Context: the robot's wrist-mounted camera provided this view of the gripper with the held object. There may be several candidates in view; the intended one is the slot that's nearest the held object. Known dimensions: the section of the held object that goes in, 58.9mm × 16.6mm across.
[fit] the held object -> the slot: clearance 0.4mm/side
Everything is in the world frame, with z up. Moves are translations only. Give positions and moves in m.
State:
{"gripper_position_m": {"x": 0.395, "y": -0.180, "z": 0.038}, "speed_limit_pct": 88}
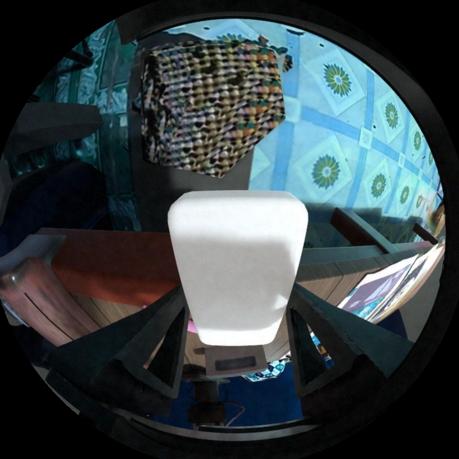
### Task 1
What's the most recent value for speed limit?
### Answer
88%
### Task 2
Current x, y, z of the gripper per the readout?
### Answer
{"x": 0.395, "y": -0.180, "z": 0.038}
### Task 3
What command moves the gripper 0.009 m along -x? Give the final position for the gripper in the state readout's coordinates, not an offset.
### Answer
{"x": 0.386, "y": -0.180, "z": 0.038}
